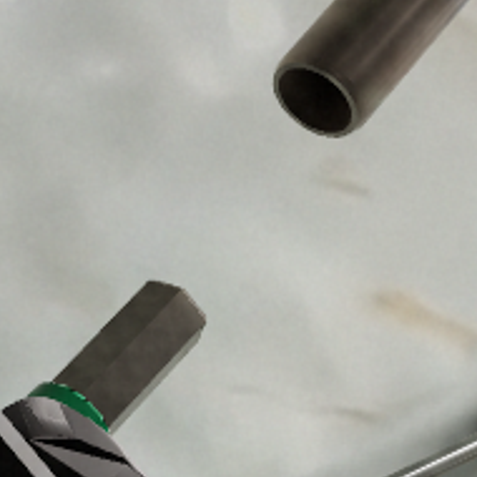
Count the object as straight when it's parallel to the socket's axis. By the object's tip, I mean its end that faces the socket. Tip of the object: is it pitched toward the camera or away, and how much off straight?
Away, 5°

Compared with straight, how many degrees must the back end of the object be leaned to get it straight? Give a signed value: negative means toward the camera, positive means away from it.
+5°

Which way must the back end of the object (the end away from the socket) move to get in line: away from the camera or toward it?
Away from the camera

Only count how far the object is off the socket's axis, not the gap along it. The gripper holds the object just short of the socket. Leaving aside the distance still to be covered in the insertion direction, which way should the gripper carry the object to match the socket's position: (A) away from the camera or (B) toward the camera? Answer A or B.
B

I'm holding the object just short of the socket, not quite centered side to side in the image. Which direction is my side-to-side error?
Rightward.
